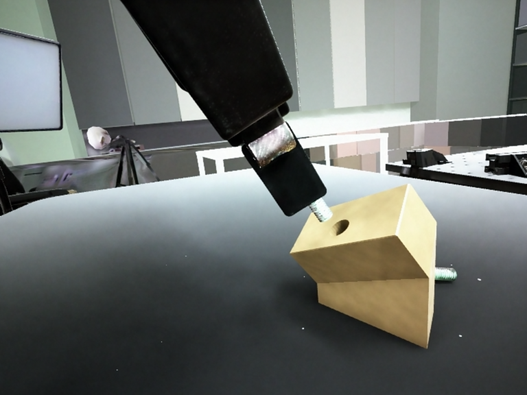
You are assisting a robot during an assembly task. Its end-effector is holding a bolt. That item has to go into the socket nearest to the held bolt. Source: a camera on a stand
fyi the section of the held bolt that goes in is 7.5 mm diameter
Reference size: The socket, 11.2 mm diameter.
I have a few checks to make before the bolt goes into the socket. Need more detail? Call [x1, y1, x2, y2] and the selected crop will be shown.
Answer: [290, 190, 390, 290]
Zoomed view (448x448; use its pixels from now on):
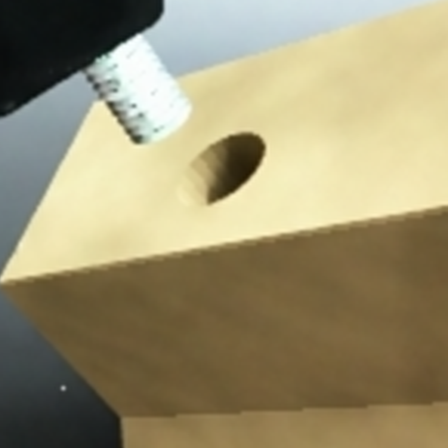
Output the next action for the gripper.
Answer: Tilt the bolt's rear end 4° left and 2° closer to the camera, pivoting on its leading end. Shift the bolt 0.002 m right. Then slide it straight in.
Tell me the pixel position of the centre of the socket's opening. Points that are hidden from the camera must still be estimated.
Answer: [220, 169]
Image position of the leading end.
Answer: [160, 121]
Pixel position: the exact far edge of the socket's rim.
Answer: [204, 149]
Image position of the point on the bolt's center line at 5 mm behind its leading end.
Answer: [135, 86]
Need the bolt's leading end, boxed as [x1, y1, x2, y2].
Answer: [129, 98, 191, 144]
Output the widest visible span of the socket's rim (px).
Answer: 103
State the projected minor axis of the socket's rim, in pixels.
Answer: 52
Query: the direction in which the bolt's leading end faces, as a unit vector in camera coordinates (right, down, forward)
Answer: [0.59, 0.77, 0.25]
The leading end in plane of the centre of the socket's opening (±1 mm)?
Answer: no
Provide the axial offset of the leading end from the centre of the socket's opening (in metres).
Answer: 0.010
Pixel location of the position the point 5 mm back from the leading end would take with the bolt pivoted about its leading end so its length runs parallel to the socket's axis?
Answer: [132, 88]
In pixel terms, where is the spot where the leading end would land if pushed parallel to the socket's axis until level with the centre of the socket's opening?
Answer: [211, 182]
